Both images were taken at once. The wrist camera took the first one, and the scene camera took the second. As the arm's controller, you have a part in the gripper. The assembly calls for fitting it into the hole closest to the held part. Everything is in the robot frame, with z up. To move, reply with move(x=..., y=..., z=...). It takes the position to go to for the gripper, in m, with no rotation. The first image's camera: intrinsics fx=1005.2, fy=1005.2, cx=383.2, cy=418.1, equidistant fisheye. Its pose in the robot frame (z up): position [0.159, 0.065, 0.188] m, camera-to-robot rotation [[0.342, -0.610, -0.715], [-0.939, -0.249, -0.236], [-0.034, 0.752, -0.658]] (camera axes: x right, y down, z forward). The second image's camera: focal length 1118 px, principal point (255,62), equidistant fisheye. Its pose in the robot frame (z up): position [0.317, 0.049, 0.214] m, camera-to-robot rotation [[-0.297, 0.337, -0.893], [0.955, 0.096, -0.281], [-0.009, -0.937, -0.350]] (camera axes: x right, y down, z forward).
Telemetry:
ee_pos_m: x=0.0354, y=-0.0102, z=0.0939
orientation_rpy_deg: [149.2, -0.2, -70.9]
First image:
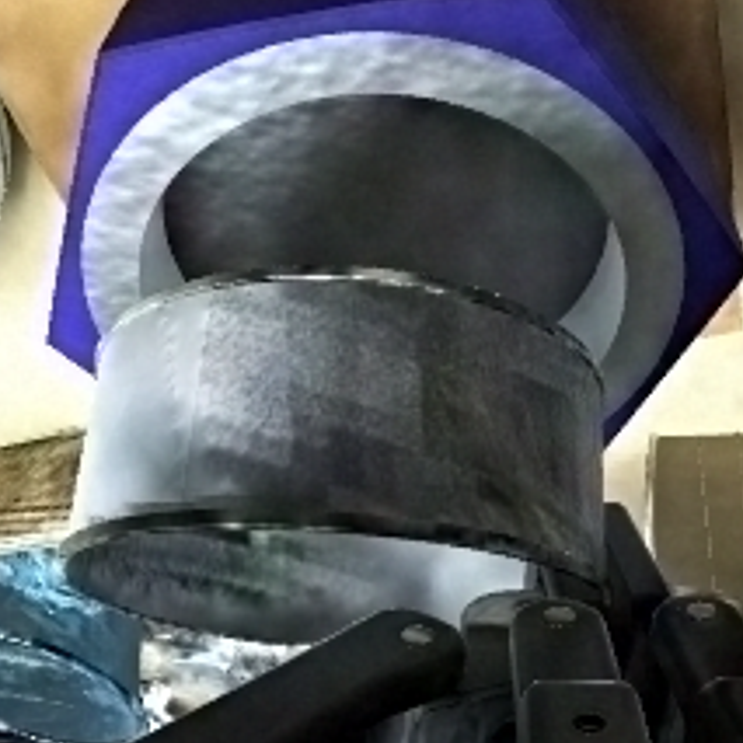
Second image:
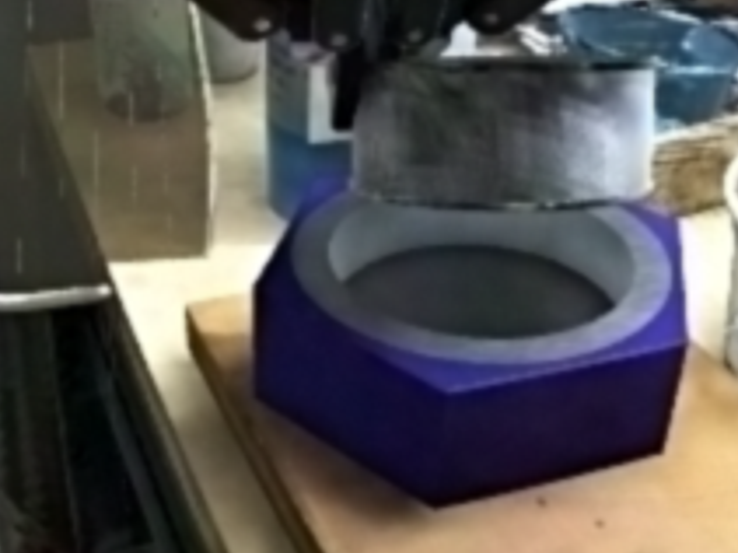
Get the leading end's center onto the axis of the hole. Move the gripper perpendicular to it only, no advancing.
move(x=0.0405, y=-0.0133, z=0.0939)
